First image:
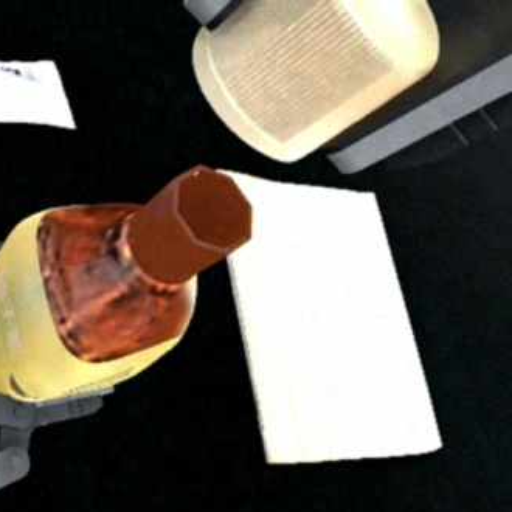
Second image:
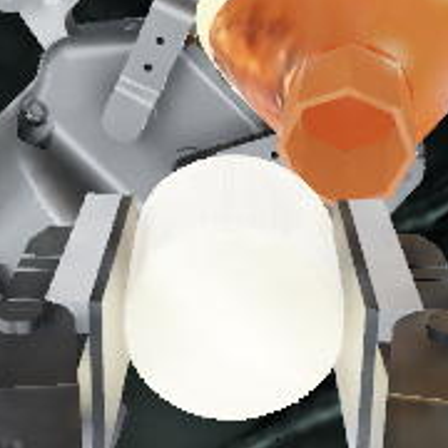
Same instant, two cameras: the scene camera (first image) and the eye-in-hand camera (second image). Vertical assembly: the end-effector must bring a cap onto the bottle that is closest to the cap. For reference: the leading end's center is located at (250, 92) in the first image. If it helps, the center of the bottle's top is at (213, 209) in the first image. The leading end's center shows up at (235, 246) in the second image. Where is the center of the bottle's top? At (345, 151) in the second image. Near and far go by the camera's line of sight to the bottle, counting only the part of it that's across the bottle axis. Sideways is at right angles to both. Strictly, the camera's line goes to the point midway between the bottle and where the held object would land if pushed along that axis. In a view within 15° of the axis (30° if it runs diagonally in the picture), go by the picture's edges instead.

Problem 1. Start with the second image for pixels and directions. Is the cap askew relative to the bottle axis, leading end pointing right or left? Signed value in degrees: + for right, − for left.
-6
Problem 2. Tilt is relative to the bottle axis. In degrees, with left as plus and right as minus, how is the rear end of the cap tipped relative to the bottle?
-6°
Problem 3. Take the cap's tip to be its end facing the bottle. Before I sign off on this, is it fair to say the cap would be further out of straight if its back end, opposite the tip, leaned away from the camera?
No
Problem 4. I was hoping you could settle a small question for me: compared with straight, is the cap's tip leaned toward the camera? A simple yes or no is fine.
No
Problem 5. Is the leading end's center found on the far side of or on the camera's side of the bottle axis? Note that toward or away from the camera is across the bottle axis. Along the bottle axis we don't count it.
Far side
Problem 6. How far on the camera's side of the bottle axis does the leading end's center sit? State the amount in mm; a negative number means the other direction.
-3.4
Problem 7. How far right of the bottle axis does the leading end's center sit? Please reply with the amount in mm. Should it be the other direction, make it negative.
-15.4
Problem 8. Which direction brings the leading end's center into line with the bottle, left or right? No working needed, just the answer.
Right
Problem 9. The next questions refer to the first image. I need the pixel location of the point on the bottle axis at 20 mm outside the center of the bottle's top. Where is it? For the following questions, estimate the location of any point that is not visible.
(273, 166)
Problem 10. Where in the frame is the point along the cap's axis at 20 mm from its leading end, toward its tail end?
(350, 15)
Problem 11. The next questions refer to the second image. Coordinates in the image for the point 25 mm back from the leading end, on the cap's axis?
(234, 329)
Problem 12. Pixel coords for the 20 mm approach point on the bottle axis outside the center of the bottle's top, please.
(341, 207)
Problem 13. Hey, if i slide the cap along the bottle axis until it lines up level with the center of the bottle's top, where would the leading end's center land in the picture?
(256, 155)
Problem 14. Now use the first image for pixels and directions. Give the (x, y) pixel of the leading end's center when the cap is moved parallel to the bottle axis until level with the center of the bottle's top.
(161, 175)
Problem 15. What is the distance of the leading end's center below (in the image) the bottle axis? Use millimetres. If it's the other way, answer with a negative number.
-14.6
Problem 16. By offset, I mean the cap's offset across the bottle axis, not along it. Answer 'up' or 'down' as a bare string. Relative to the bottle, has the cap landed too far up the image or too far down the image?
up
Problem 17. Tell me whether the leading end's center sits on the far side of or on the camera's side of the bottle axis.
Camera's side
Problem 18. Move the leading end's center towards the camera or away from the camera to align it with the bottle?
Away
